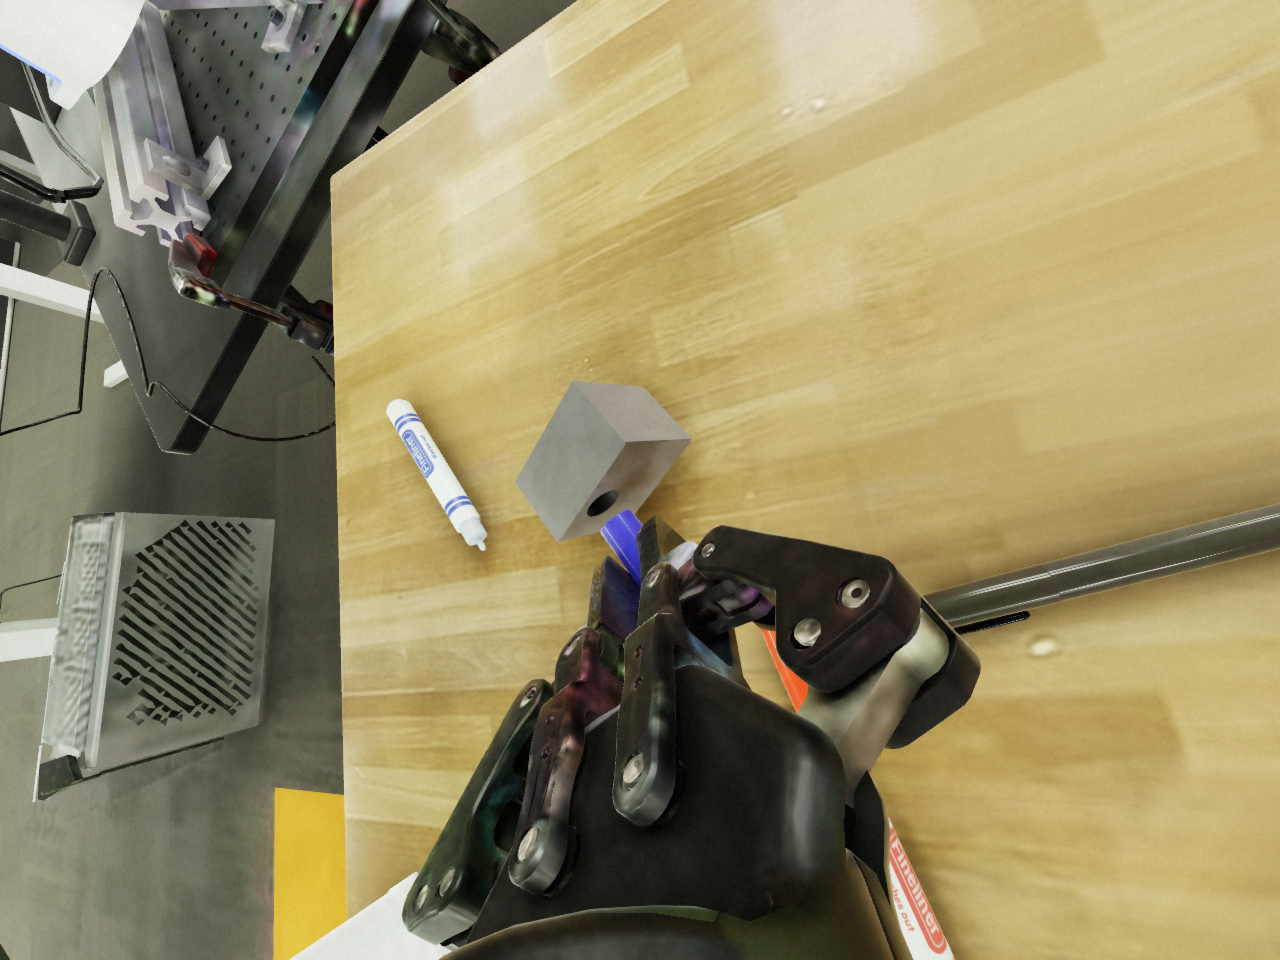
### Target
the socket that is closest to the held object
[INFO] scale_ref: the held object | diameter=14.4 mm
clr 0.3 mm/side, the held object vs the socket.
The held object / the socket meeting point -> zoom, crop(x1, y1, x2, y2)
crop(550, 460, 660, 570)
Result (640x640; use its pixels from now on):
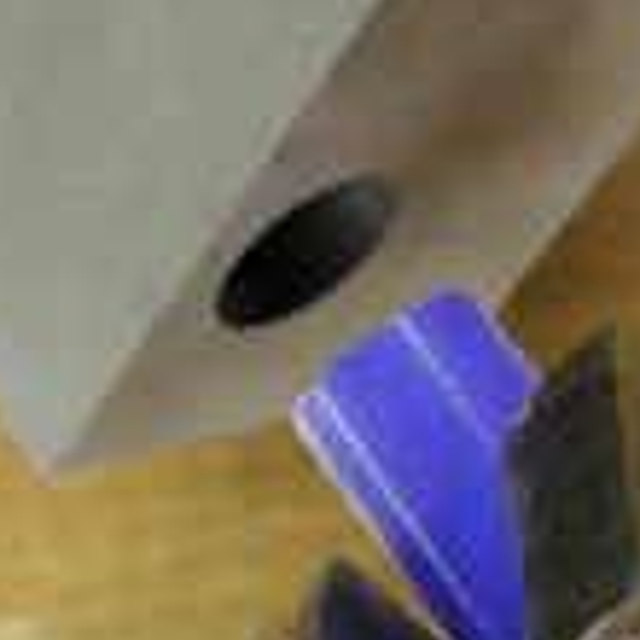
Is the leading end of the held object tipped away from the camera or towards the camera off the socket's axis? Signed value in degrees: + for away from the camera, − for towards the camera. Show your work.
If it were straight, the held object would be seen about 69° from end-on
It's seen about 76° from end-on
Its rear end leans 76 - 69 = 7° away from the camera, so its leading end points towards the camera
=> -7
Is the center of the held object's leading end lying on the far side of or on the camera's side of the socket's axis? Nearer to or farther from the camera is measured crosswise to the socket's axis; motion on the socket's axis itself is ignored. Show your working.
Leading end at (383,356), socket at (310,252)
Gap along the axis ≈ 10.5 mm
Pushed straight in, it lands at (293,240)
Its miss has a component of 20.5 px towards the camera
Scale that way ≈ 5.95 px/mm
Offset = 20.5 / 5.95 = 3.4 mm
=> camera's side
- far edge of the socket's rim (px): (336,286)
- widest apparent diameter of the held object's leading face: 221 px
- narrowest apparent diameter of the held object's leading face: 55 px
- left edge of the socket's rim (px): (220,322)
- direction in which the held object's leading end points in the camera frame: [-0.59, -0.76, 0.28]
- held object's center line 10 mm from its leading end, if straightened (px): (473,471)
